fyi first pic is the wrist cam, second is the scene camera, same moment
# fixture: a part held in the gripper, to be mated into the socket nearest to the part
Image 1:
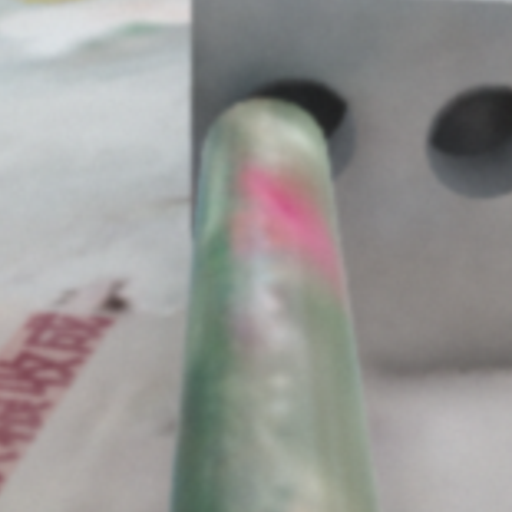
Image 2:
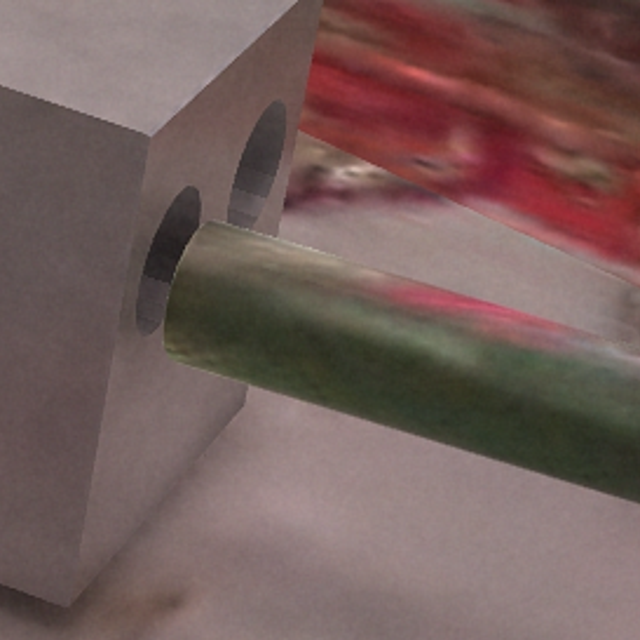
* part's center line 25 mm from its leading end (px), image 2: [346, 337]
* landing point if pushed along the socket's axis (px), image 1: [264, 140]
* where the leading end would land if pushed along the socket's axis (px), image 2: [155, 277]
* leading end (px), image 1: [264, 154]
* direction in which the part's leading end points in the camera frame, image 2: [-0.92, -0.29, 0.26]
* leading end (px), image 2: [191, 290]

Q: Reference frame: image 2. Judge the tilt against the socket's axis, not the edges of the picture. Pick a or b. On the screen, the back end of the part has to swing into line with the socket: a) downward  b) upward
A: a

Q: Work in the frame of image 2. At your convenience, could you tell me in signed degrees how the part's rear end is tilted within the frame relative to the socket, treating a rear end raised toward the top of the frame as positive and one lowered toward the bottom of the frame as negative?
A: +2°
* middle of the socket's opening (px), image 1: [292, 138]
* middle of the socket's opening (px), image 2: [168, 260]
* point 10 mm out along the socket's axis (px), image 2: [229, 281]

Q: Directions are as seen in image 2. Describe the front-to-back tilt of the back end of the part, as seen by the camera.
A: Leaning toward the camera
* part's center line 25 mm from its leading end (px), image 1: [265, 215]
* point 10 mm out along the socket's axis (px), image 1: [294, 161]

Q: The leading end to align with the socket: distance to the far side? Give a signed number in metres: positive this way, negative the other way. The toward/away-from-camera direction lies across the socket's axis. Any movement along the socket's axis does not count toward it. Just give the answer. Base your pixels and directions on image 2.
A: +0.0042

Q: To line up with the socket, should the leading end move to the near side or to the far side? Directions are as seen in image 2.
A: far side

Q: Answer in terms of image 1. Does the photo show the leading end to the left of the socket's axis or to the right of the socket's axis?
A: left

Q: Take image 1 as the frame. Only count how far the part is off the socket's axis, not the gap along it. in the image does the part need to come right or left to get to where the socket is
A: right

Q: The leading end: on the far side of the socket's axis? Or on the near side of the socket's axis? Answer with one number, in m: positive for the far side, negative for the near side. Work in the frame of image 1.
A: +0.0001
